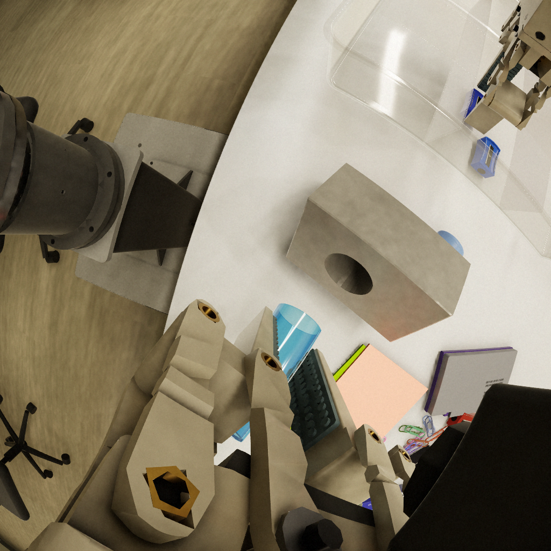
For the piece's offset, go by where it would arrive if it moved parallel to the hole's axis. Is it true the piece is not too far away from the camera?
No
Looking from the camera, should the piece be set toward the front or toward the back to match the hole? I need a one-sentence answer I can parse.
It should be set toward the front.
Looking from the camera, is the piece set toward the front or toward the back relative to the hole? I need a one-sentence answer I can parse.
It is set toward the back.
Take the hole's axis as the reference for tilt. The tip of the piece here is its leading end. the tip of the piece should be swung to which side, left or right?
right
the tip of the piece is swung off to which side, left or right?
left
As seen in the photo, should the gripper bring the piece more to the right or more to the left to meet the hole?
It should bring it more to the right.
